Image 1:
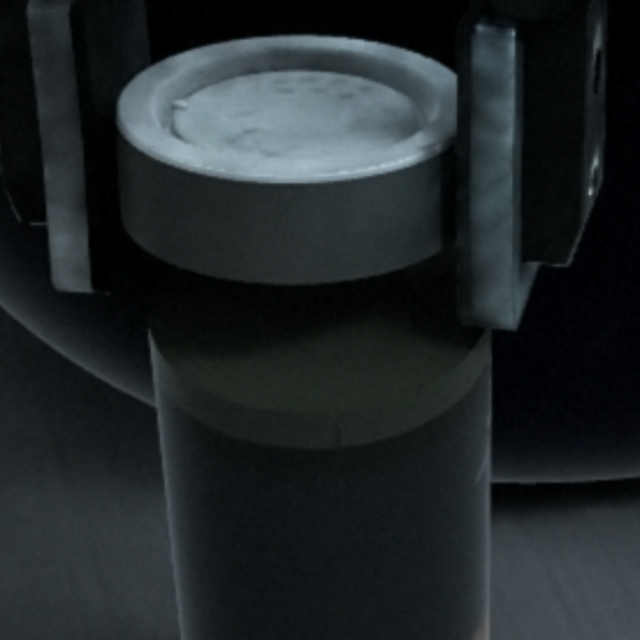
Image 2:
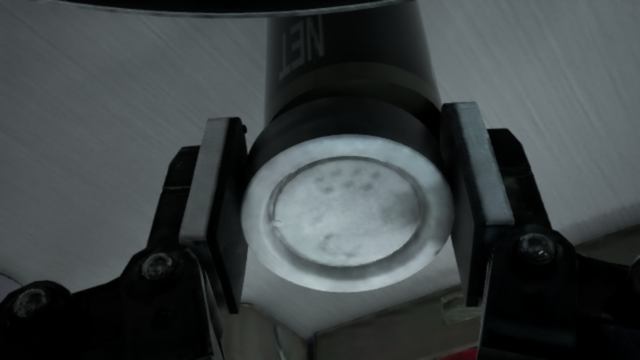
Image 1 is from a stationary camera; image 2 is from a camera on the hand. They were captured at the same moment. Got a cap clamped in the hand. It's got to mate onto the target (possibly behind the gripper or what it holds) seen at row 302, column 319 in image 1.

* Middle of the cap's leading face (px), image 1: [296, 205]
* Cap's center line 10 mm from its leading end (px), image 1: [294, 125]
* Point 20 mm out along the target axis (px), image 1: [309, 160]
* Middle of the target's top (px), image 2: [355, 149]
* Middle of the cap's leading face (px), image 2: [344, 179]
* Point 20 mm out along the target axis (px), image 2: [362, 223]
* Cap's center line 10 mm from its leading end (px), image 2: [346, 213]
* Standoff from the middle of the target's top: 11 mm
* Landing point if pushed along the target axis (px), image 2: [341, 139]
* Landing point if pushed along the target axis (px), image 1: [301, 283]
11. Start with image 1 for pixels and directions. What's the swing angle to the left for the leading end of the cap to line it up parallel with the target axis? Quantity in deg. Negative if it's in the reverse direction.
-3
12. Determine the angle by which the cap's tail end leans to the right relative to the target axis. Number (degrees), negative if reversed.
+3
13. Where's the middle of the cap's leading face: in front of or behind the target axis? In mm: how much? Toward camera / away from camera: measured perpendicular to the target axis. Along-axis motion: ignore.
4 mm behind
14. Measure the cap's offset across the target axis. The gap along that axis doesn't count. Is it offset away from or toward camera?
Away
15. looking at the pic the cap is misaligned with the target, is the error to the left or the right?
to the left
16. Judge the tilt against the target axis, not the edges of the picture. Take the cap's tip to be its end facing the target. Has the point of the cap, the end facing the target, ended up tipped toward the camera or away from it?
Toward the camera
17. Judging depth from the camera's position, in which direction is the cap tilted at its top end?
Away from the camera's position
